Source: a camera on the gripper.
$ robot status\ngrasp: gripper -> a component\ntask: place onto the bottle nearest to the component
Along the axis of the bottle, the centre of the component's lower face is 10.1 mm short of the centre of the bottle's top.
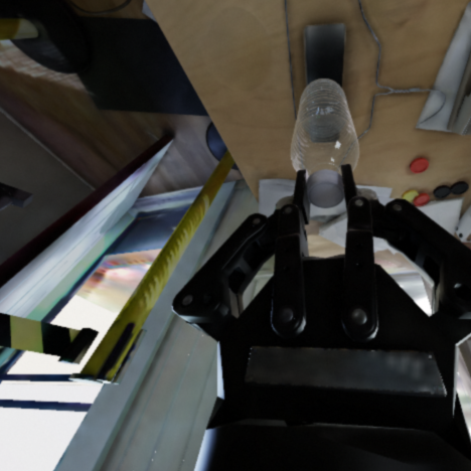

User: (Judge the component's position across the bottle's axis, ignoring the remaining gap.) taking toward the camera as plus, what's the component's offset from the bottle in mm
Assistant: +1.5 mm
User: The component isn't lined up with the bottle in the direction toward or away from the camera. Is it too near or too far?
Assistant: Too near
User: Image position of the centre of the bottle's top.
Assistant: x=325, y=178
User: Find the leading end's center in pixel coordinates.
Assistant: x=325, y=184
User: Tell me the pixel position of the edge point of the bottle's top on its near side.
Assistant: x=324, y=163
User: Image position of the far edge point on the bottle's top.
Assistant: x=325, y=191
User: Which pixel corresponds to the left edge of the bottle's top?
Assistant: x=307, y=178
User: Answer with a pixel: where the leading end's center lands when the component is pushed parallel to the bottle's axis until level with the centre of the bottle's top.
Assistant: x=325, y=176
